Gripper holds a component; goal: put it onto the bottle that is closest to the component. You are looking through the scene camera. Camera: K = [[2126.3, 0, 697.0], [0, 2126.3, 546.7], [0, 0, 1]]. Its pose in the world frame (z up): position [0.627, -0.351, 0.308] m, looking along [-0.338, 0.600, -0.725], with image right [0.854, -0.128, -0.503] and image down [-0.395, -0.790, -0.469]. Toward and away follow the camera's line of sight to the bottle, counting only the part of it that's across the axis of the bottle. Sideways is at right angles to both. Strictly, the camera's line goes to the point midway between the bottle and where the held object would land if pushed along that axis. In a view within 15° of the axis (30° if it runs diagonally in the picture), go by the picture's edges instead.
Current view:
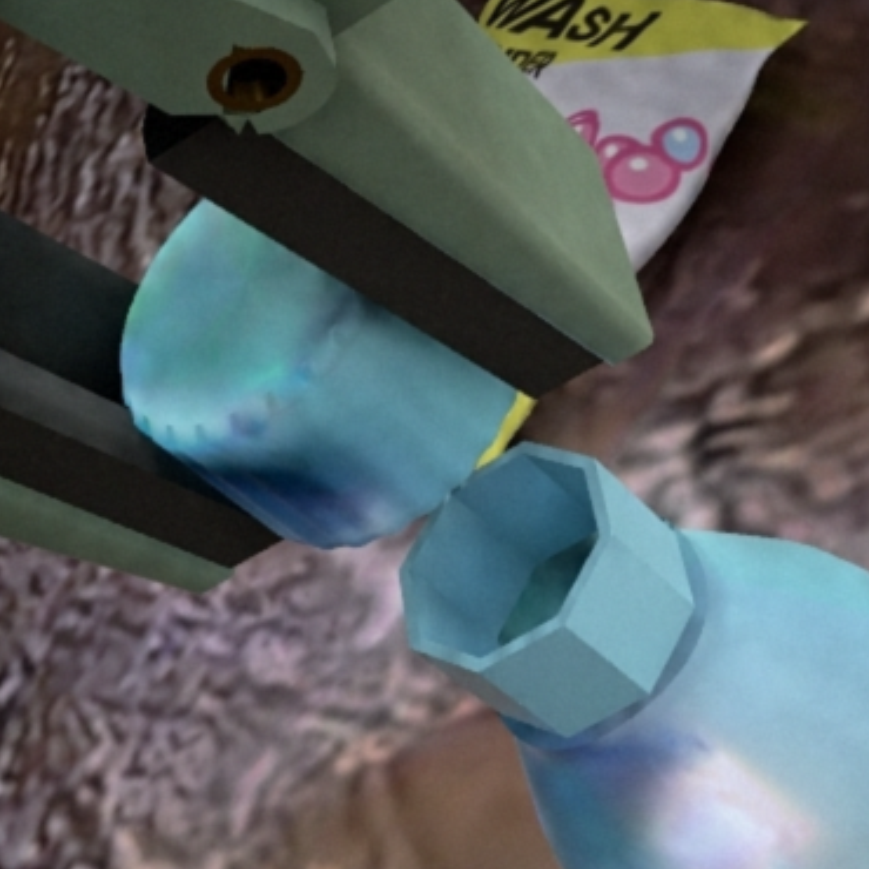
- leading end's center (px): (390, 399)
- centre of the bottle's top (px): (501, 553)
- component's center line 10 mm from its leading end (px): (319, 341)
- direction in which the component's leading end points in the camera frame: [0.52, 0.46, 0.72]
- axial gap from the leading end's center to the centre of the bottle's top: 25.3 mm
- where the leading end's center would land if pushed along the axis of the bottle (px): (543, 530)
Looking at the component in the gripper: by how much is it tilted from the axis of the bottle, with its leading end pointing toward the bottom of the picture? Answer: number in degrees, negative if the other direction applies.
-1
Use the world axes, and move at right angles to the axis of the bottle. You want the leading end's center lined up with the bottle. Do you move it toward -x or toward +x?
-x
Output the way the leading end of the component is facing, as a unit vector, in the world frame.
[0.02, 0.00, -1.00]
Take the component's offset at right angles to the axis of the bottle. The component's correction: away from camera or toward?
Away from the camera.
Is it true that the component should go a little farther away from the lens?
Yes
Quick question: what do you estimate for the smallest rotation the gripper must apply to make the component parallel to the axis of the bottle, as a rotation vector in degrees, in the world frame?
[0, 1, 0]
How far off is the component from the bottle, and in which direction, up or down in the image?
4.5 mm up
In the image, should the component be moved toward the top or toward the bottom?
Bottom
